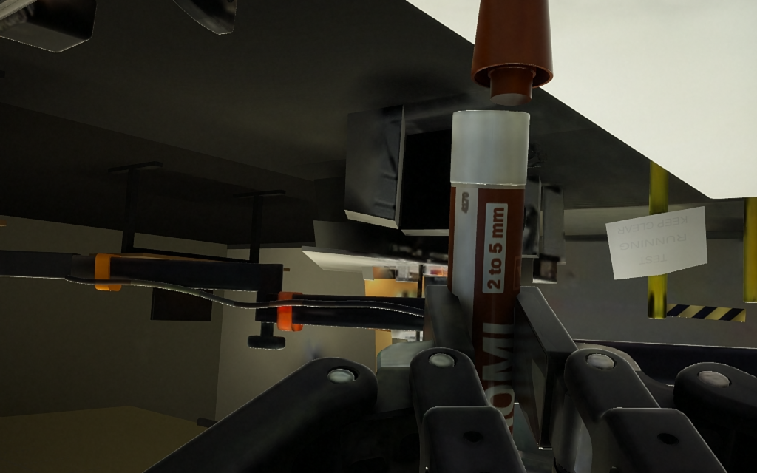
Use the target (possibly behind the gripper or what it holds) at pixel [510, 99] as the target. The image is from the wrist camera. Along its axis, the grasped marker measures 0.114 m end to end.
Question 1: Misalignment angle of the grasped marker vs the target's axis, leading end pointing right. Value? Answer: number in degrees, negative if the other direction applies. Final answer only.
1
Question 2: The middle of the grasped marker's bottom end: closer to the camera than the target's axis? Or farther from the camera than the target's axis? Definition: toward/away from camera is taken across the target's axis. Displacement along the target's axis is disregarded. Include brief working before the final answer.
Leading end at x=491, y=112, target at x=510, y=99
Gap along the axis ≈ 2.1 mm
Pushed straight on, it lands at x=491, y=104
Its miss has a component of 4.6 px farther from the camera
Scale that way ≈ 1.3 px/mm
Offset = 4.6 / 1.3 = 3.5 mm
Answer: Farther
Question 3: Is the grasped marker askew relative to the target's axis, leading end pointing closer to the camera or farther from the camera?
Closer
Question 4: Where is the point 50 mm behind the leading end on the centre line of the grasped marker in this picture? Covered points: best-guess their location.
x=481, y=322
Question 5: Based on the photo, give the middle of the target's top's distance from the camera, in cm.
16.4 cm
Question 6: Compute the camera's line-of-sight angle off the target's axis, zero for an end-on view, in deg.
73°
